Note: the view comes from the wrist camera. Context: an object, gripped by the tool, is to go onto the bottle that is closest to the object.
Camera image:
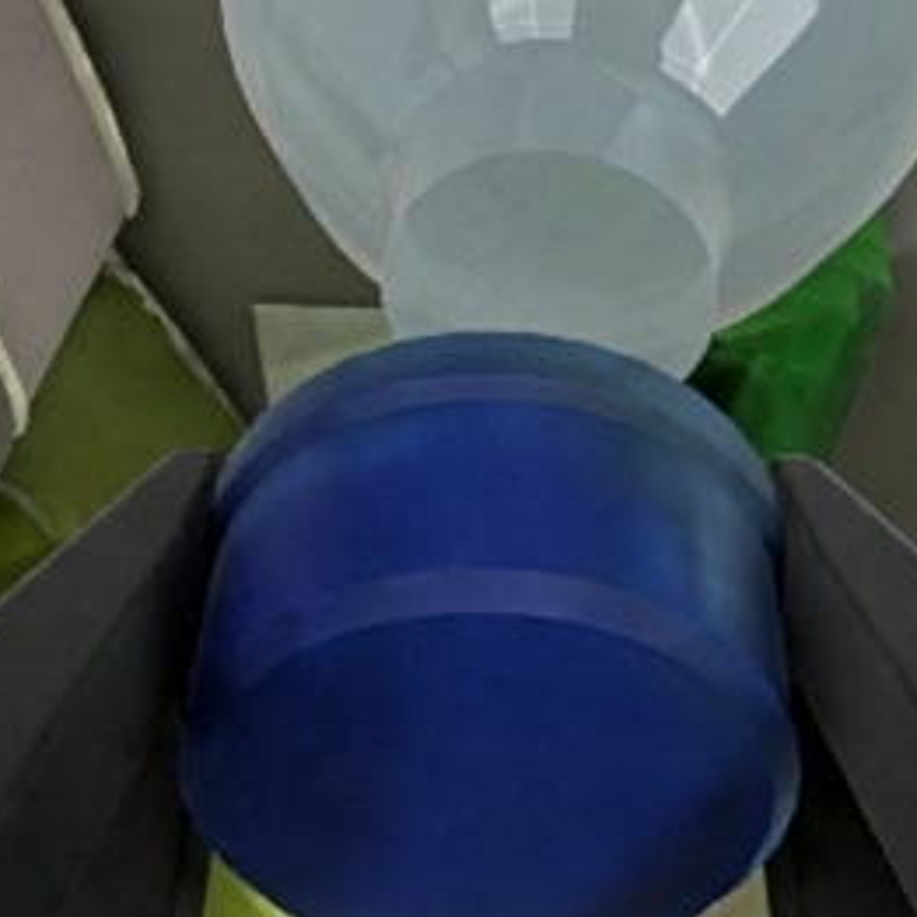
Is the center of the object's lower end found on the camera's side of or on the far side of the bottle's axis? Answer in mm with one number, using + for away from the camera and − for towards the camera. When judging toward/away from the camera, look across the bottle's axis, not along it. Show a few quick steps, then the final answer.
Leading end at (495, 564), bottle at (548, 296)
Gap along the axis ≈ 32.8 mm
Pushed straight on, it lands at (541, 268)
Its miss has a component of 27.1 px towards the camera
Scale that way ≈ 10.76 px/mm
Offset = 27.1 / 10.76 = 2.5 mm
Answer: -2.5

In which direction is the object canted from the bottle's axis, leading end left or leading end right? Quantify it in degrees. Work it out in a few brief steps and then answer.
Leading end at (495, 564)
20 mm back along its center line: (487, 813)
If it were straight, that would be at (455, 815)
The difference has a component of 31.2 px right
At about 18.92 px/mm, that's 31.2 / 18.92 = 1.6 mm
Its back end leans asin(1.6 / 20) = 5° that way, so its leading end points left
Answer: left, 5°

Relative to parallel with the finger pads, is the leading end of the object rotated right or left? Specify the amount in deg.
right, 1°

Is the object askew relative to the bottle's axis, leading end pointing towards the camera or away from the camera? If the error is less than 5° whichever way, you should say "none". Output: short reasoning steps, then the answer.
Leading end at (495, 564)
20 mm back along its center line: (487, 813)
If it were straight, that would be at (455, 815)
The difference has a component of 5.5 px towards the camera
At about 11.4 px/mm, that's 5.5 / 11.4 = 0.5 mm
Its back end leans asin(0.5 / 20) = 1° that way, so its leading end points away from the camera
Answer: none

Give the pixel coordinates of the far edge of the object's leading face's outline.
(467, 752)

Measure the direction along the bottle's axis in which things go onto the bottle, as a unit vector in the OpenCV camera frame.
[0.11, -0.44, 0.89]
